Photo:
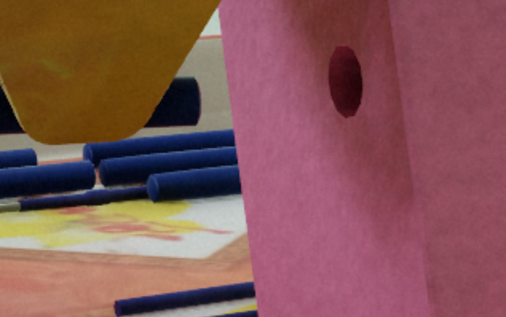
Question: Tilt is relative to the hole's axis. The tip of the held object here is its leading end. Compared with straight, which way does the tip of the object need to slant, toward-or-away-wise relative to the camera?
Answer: Away from the camera
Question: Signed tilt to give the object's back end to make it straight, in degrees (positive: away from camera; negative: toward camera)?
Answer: -12°
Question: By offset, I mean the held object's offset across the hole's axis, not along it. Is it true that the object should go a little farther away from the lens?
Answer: No
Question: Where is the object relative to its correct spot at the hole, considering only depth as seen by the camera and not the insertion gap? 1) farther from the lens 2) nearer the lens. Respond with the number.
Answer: 1
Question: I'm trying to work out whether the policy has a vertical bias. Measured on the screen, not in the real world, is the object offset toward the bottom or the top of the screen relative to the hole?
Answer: Bottom
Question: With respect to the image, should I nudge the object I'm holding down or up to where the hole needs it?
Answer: up
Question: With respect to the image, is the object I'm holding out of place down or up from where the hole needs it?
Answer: down
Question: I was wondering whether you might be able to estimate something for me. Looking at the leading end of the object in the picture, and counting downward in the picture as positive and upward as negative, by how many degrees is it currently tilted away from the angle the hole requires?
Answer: +2°
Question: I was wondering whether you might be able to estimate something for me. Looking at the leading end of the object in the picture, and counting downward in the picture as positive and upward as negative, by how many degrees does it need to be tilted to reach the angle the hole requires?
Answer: -2°
